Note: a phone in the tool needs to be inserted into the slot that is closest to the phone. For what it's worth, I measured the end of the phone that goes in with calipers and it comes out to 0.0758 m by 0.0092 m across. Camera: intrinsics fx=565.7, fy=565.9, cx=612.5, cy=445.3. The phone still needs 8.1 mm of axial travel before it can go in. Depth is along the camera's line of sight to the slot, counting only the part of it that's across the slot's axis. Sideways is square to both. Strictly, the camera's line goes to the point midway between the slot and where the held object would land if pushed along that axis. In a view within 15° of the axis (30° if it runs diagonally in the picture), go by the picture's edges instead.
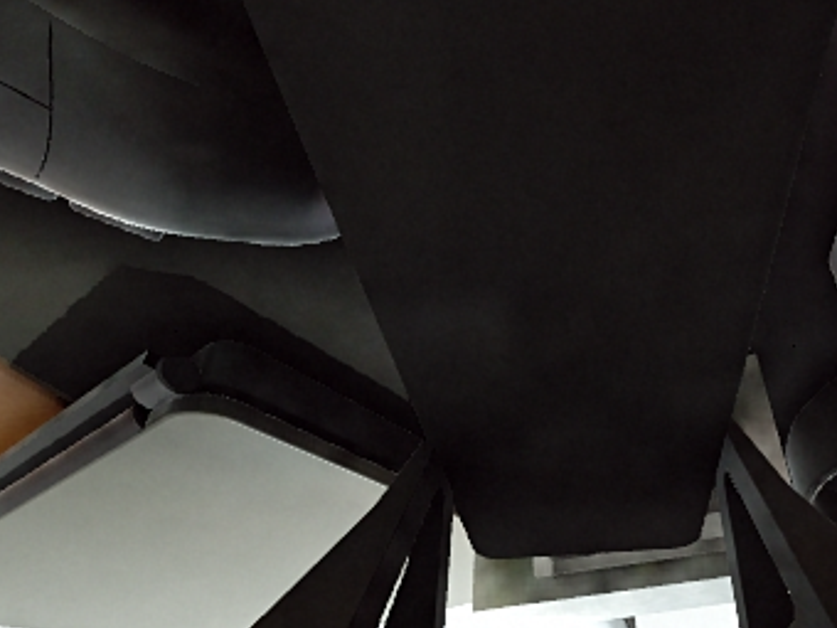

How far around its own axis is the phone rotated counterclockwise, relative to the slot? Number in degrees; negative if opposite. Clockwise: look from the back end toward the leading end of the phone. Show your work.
Across its leading end, its midline runs from (488, 549) to (685, 537)
Matched to the slot, that would run from (488, 549) to (685, 537)
So it's rolled about 0°
Final answer: 0
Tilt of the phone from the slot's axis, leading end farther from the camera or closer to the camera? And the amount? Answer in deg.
closer, 2 degrees
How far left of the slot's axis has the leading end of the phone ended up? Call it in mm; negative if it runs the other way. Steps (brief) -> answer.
Leading end at (587, 543), slot at (642, 542)
Gap along the axis ≈ 8.1 mm
Pushed straight in, it lands at (593, 550)
Its miss has a component of 47.3 px left
Scale that way ≈ 2.82 px/mm
Offset = 47.3 / 2.82 = 16.8 mm
Final answer: 16.8
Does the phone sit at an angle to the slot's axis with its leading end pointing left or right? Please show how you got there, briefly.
Leading end at (587, 543)
50 mm back along its center line: (582, 458)
If it were straight, that would be at (545, 482)
The difference has a component of 43.7 px right
At about 3.68 px/mm, that's 43.7 / 3.68 = 11.9 mm
Its back end leans asin(11.9 / 50) = 14° that way, so its leading end points left
Final answer: left
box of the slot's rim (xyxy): [532, 506, 762, 578]
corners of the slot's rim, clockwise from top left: (532, 540), (753, 506), (762, 545), (533, 578)
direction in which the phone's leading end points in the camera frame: [0.00, 0.61, 0.79]
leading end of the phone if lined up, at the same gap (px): (639, 534)
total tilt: 14 degrees
